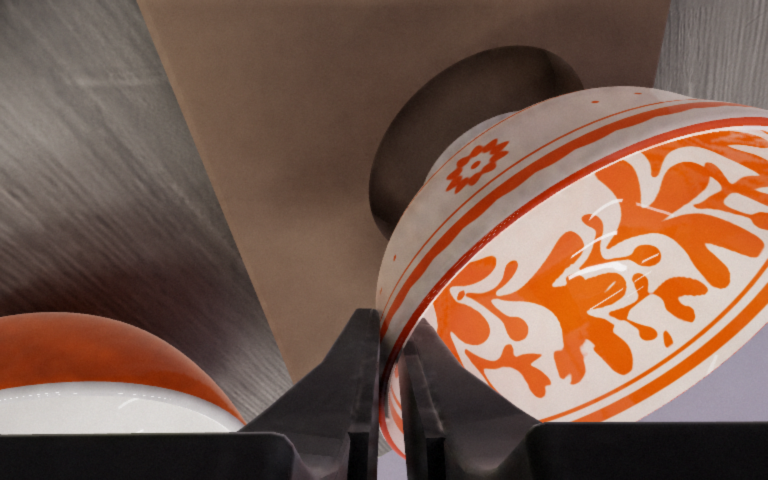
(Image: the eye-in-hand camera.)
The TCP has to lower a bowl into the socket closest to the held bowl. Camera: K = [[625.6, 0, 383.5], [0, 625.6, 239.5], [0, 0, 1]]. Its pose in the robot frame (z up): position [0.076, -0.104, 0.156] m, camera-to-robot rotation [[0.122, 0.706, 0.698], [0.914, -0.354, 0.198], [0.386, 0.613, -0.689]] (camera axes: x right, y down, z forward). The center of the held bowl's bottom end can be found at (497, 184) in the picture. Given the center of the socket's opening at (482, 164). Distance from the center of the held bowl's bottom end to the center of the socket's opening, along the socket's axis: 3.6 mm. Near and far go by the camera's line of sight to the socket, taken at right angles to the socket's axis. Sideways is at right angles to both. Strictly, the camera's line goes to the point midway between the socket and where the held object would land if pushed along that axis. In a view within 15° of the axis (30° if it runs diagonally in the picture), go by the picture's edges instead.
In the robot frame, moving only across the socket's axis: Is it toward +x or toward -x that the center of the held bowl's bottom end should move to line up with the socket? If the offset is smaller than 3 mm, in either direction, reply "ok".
-x
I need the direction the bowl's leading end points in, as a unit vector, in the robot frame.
[-0.03, 0.06, -1.00]
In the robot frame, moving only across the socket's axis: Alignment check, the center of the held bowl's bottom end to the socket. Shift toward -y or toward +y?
-y
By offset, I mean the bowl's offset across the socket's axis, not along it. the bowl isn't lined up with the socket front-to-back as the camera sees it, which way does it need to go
forward, toward the camera
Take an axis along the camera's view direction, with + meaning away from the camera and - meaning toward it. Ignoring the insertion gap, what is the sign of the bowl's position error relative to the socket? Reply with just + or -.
+
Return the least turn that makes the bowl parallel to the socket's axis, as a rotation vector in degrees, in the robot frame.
[-4, -2, 0]
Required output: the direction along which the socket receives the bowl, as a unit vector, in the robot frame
[0.00, 0.00, -1.00]
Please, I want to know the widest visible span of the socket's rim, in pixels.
252 px
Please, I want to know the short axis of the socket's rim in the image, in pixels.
172 px
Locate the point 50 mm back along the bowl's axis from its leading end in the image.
(591, 307)
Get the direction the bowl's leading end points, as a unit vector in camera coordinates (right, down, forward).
[-0.33, -0.65, 0.68]
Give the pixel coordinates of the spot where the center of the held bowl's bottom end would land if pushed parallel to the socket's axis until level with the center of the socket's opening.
(491, 177)
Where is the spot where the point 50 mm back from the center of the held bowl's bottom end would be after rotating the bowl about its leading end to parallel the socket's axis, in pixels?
(603, 298)
